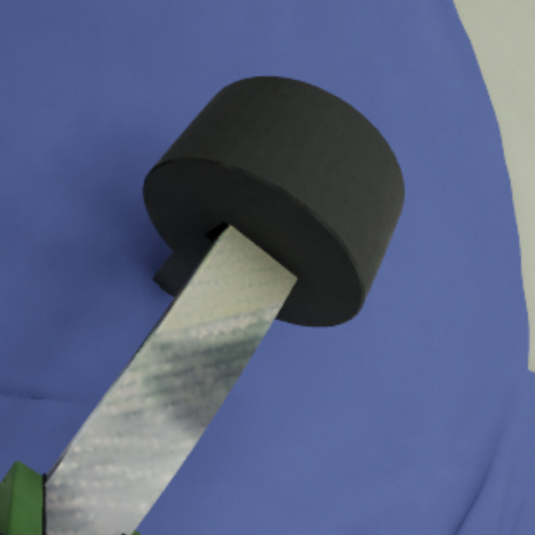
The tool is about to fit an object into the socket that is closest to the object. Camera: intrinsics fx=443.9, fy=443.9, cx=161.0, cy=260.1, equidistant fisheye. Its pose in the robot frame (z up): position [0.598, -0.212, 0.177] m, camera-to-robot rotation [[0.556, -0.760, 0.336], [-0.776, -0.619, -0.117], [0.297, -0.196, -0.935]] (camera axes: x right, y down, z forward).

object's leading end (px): (255, 258)
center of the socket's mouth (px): (245, 255)
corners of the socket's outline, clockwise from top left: (203, 234), (223, 221), (289, 278), (264, 285)
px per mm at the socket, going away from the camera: 1.6
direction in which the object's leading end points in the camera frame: [0.56, -0.76, 0.32]
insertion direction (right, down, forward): [0.56, -0.76, 0.34]
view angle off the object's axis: 64 degrees

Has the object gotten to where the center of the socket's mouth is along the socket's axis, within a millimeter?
yes
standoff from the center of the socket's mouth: 0 mm
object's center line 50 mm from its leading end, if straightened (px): (147, 422)
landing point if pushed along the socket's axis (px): (256, 256)

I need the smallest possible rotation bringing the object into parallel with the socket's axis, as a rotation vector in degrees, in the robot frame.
[0, 1, 0]

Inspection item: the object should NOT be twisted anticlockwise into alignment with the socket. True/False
True

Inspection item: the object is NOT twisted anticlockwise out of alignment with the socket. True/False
False

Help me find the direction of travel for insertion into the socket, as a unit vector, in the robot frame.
[1.00, 0.00, 0.00]

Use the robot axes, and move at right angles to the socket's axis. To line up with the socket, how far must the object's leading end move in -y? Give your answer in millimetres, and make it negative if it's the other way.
-2

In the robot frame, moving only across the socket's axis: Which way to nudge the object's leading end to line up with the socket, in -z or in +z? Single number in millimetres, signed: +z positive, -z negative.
-3

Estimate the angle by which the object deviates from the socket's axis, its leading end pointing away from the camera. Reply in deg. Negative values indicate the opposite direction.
-1

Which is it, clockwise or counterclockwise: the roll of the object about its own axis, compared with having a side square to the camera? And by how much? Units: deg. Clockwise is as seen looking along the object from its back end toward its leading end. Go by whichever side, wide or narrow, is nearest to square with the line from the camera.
clockwise, 12 degrees

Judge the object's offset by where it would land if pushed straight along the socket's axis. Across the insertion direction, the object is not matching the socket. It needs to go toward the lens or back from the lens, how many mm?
Back from the lens, 3 mm.
